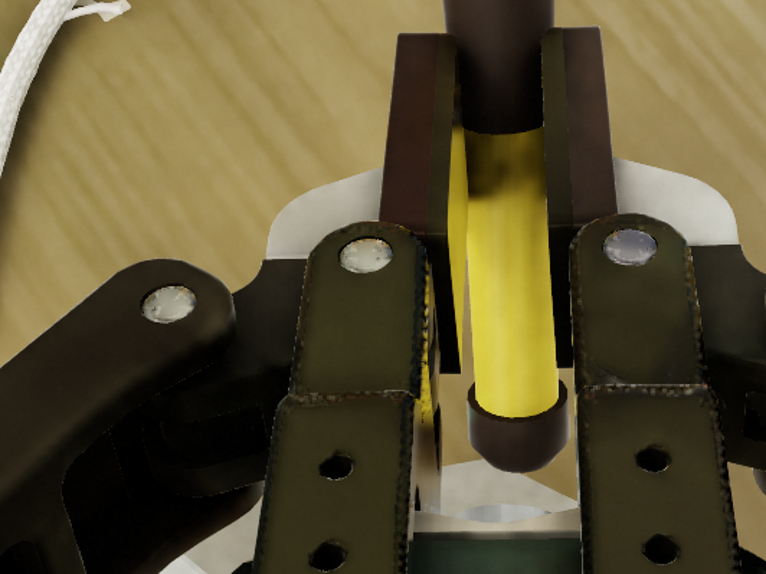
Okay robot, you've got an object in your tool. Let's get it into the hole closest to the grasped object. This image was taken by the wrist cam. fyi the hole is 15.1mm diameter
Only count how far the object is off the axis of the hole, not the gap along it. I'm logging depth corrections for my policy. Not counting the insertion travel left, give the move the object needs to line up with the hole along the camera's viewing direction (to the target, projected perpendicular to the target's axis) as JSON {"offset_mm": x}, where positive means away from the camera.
{"offset_mm": -2.1}
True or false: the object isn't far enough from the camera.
False
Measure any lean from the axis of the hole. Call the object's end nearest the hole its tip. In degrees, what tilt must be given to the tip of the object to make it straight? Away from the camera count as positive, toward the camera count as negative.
-17°
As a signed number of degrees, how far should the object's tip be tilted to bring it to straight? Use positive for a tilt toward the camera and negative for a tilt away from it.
+17°
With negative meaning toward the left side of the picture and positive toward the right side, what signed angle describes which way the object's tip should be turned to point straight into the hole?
-3°
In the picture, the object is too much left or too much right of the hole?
Too much right
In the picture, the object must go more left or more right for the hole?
More left
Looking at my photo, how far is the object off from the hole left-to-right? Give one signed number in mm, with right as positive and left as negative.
+1.6 mm
